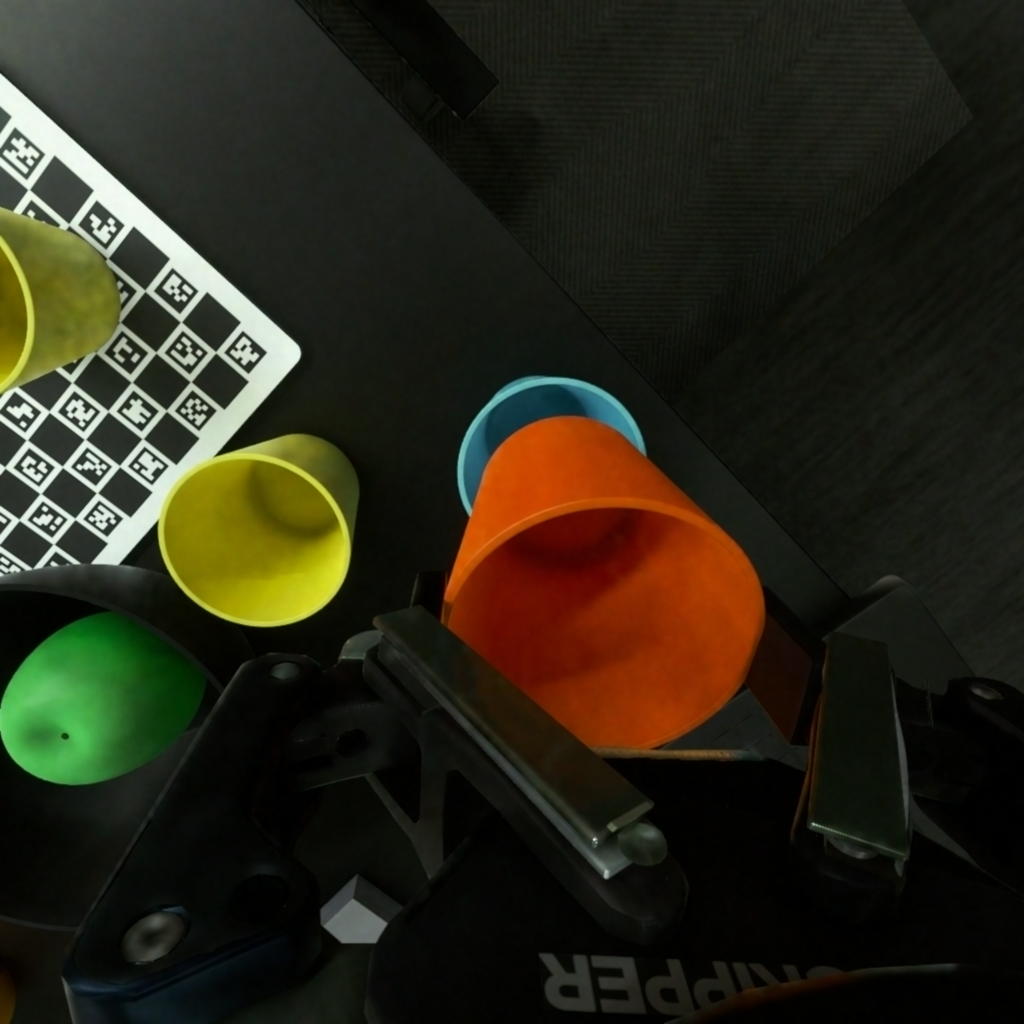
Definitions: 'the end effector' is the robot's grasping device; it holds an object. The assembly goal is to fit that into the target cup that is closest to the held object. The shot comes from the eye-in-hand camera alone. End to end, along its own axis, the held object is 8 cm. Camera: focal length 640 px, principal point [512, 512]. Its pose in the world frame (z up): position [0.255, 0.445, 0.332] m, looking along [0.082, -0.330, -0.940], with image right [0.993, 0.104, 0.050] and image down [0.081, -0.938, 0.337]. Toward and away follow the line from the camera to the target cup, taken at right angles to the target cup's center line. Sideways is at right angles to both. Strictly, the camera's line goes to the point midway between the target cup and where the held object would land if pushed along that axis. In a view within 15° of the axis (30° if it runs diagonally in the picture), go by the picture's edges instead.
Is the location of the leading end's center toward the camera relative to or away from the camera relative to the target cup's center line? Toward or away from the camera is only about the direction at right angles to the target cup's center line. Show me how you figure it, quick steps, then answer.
Leading end at [563, 493], target cup at [553, 473]
Gap along the axis ≈ 40.7 mm
Pushed straight in, it lands at [551, 462]
Its miss has a component of 11.0 px toward the camera
Scale that way ≈ 2.34 px/mm
Offset = 11.0 / 2.34 = 4.7 mm
So: Toward

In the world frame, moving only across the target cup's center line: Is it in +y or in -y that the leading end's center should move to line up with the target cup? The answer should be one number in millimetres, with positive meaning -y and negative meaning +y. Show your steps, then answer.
Move right ≈ -0.8 mm, along [0.88, 0.47, 0.00]
Move away from the camera ≈ 4.7 mm, along [0.47, -0.88, 0.00]
y: -0.8 × 0.47 + 4.7 × -0.88 = -4.5 mm
So: +4.5

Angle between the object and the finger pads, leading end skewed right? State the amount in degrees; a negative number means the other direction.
0

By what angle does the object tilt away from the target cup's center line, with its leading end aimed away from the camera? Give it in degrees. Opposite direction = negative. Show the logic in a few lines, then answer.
If it were straight, the object would be seen about 20° from end-on
It's seen about 27° from end-on
Its back end leans 27 - 20 = 7° away from the camera, so its leading end points toward the camera
So: -7

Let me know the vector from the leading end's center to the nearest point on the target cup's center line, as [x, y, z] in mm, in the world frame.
[1.5, -4.5, 0.0]

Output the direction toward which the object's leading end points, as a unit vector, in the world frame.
[0.00, 0.15, -0.99]

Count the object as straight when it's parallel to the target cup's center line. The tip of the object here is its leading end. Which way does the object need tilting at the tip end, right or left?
Left

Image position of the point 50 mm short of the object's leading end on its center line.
[583, 573]

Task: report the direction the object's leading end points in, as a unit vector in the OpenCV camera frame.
[-0.04, -0.47, 0.88]

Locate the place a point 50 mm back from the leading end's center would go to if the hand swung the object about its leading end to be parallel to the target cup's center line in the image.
[586, 550]

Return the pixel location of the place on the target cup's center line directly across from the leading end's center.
[566, 506]
